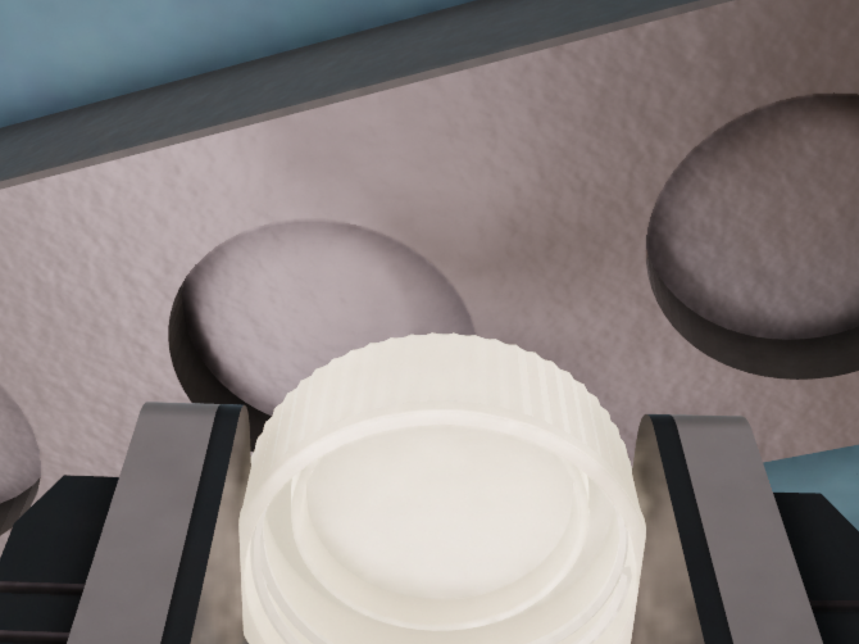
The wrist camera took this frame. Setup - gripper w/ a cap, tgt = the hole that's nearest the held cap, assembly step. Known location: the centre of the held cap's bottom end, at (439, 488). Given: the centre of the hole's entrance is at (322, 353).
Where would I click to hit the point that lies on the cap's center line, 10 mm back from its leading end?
(440, 577)
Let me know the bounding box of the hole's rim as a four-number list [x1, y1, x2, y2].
[168, 219, 477, 471]
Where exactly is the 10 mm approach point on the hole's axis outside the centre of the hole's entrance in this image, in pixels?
(308, 418)
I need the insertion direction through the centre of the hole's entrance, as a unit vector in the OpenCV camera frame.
[0.06, -0.55, 0.83]
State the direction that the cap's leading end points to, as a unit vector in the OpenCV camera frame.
[0.00, -0.51, 0.86]
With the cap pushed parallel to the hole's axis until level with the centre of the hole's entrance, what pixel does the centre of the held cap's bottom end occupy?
(457, 282)
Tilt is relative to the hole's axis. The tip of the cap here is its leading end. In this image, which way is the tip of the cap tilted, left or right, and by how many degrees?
Left, 3 degrees
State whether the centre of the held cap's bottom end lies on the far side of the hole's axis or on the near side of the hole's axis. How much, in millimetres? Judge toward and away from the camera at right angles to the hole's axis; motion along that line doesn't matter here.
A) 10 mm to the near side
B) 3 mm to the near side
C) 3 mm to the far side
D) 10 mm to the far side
A
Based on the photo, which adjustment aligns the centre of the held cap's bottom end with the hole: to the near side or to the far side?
far side
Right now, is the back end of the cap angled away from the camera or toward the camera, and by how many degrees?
Toward the camera, 4 degrees
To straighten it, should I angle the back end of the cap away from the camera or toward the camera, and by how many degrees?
Away from the camera, 4 degrees
